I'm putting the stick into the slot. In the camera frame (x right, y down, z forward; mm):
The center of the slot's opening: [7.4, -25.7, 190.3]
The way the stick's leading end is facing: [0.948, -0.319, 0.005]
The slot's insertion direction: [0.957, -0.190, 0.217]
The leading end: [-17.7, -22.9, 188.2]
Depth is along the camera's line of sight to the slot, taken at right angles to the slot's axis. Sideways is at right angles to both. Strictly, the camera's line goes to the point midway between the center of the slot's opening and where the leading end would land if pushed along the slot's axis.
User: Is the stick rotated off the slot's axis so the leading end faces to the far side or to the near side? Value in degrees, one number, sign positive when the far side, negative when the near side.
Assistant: -11
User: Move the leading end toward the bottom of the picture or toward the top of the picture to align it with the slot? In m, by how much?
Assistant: 0.0016 m down
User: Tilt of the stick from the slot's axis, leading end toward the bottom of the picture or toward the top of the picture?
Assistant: Up
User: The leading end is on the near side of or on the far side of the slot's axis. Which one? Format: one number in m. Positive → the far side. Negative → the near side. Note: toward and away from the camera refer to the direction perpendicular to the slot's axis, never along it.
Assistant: 0.0037
